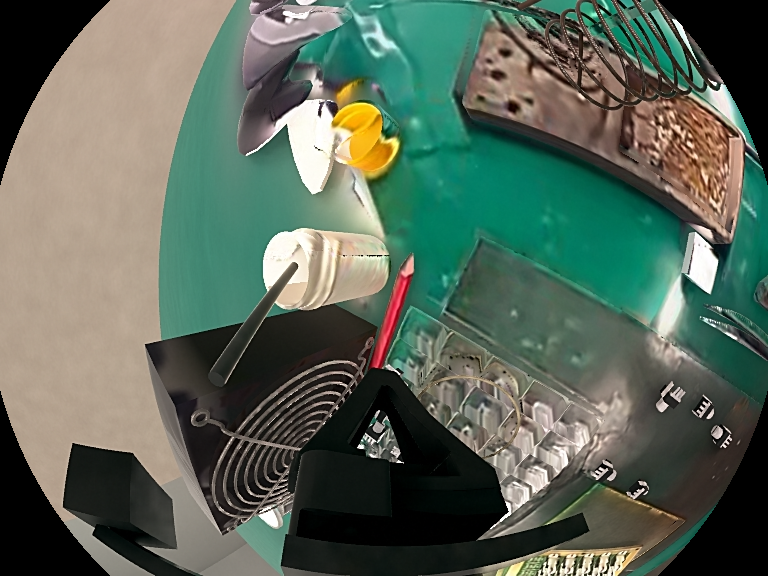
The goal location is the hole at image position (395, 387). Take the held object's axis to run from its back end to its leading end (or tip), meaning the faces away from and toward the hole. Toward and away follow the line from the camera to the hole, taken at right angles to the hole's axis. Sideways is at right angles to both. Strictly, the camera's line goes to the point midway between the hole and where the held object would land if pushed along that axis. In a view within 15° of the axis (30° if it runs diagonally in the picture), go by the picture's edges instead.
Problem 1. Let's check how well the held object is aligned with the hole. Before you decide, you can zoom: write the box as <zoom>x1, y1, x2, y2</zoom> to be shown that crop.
<zoom>320, 310, 450, 440</zoom>
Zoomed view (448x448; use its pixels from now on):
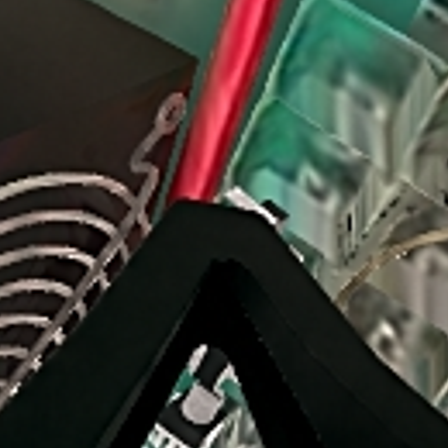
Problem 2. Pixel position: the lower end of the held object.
(268, 228)
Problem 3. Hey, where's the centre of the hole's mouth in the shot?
(261, 266)
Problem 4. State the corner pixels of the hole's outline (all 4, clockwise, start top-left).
(225, 188), (340, 265), (295, 341), (188, 266)
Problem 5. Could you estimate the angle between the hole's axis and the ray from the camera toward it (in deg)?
38.5
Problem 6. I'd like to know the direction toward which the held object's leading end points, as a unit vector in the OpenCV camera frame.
[0.62, -0.13, 0.77]
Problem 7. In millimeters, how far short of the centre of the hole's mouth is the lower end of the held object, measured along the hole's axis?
3.8 mm
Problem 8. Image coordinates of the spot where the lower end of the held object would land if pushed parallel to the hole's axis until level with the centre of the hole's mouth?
(279, 219)
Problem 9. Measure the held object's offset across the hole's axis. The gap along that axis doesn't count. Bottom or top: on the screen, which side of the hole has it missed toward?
top
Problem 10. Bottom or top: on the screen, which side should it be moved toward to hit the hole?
bottom
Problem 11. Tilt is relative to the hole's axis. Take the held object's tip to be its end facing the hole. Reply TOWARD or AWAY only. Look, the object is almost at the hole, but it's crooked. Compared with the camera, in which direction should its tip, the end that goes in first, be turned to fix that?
AWAY
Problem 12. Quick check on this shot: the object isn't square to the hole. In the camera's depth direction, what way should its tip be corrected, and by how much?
Away from the camera, 6.9°
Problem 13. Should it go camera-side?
No.
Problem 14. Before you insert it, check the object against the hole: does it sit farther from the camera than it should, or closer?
Closer
